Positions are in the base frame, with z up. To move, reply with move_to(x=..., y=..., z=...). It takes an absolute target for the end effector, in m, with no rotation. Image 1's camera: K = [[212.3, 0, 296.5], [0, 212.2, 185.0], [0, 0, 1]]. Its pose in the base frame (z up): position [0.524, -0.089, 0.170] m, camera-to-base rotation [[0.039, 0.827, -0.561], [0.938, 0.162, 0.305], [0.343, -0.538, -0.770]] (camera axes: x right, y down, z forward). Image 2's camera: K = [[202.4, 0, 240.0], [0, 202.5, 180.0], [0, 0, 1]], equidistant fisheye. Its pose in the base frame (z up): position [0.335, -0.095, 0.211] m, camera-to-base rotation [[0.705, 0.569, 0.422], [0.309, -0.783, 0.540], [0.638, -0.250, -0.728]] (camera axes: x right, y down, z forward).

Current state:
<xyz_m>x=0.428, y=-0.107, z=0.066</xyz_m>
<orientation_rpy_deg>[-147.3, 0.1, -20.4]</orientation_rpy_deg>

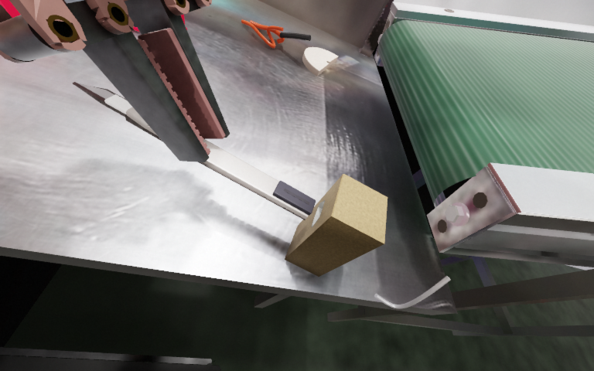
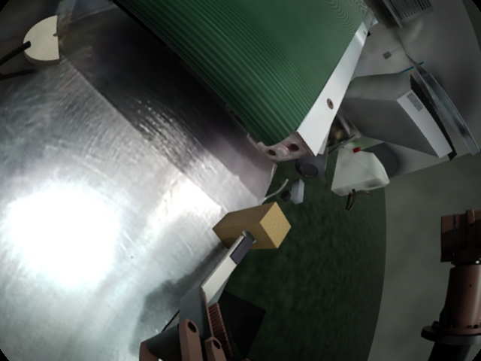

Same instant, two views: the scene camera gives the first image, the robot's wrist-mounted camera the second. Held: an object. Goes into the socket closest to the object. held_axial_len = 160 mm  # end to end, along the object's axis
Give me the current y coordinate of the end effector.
-0.107
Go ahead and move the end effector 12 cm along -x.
move_to(x=0.308, y=-0.107, z=0.066)
